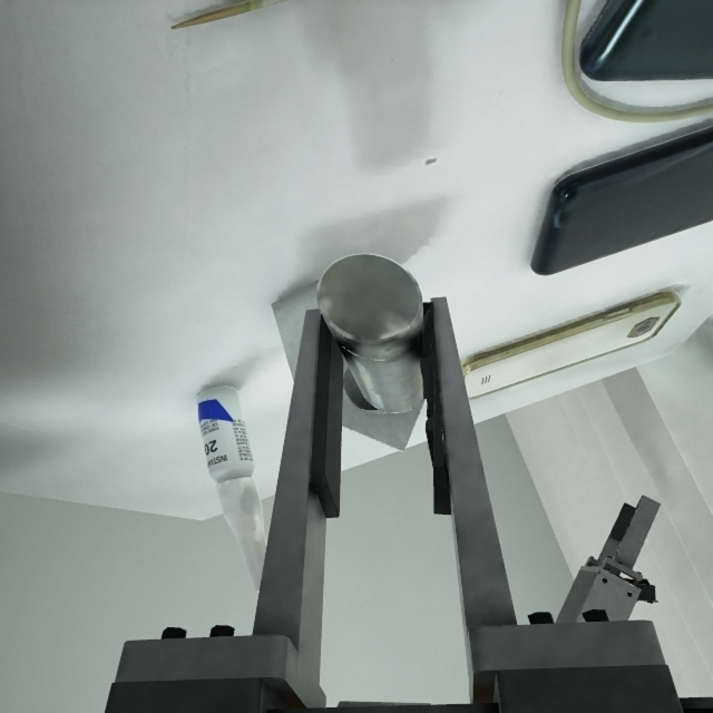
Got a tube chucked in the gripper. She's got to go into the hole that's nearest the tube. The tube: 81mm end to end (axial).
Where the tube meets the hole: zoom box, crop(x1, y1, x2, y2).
crop(260, 270, 520, 530)
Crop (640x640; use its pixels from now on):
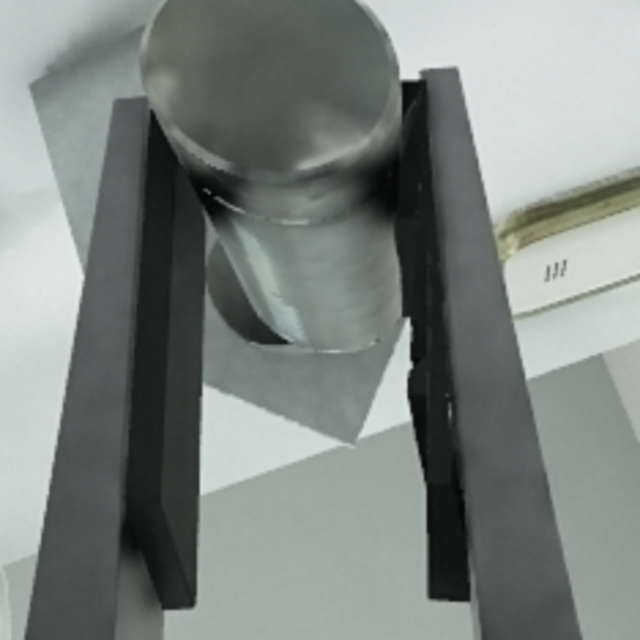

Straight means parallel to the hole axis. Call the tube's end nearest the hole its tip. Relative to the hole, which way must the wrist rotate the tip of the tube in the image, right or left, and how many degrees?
Left, 13 degrees

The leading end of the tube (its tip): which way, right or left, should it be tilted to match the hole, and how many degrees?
Left, 13°

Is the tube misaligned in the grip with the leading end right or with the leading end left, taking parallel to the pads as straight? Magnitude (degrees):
2° left

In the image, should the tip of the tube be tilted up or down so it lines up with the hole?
up

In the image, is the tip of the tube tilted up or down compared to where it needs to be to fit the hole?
down
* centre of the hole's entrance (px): [284, 281]
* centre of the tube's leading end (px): [325, 283]
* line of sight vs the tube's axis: 15°
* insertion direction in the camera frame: [-0.14, 0.01, 0.99]
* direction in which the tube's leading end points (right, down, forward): [0.10, 0.30, 0.95]

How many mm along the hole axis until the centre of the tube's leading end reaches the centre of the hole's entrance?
Hard to tell from nearly end-on: about 20 to 44 mm. A look from the side would settle it.
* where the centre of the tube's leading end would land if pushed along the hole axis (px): [294, 278]
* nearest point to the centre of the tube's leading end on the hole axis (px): [313, 287]
